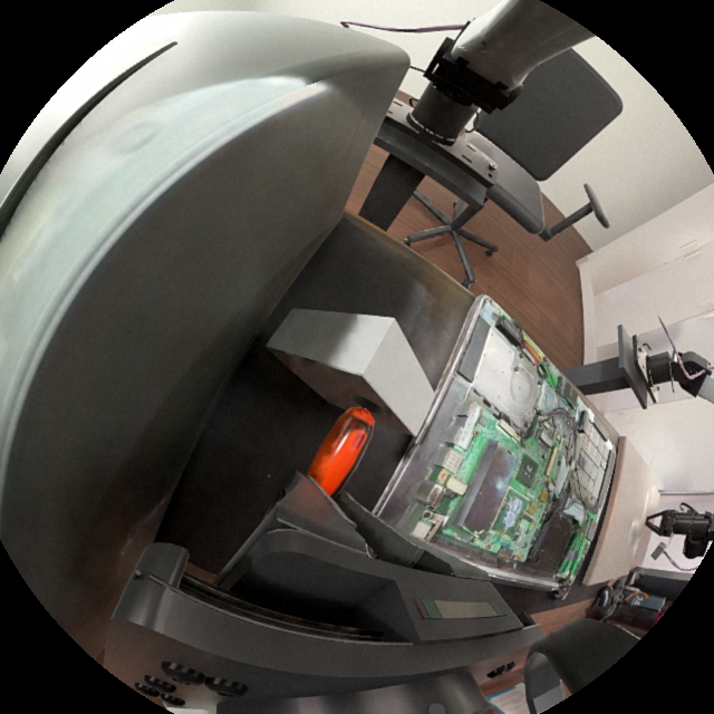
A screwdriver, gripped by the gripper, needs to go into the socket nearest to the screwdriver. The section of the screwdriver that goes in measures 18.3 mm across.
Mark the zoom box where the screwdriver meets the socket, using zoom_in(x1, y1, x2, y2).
zoom_in(270, 340, 430, 500)
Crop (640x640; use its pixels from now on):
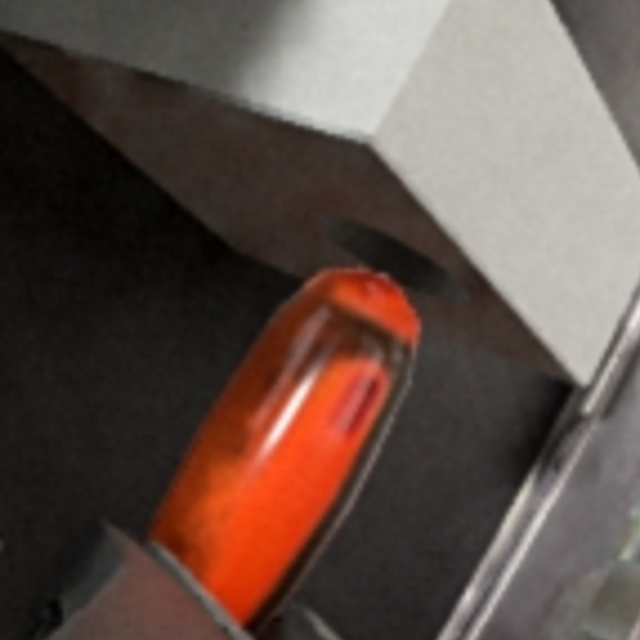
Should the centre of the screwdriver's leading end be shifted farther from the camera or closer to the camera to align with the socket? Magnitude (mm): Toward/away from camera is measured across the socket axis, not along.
Can't tell exactly from this view: probably between 6 mm closer and 5 mm farther. I'd look again from closer, or from another side.
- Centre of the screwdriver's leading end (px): [380, 279]
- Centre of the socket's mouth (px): [392, 259]
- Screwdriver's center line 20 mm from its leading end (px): [298, 428]
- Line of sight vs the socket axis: 78°
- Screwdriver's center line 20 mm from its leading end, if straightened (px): [298, 427]
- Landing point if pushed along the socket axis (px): [390, 262]
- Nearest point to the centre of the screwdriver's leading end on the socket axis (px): [383, 276]
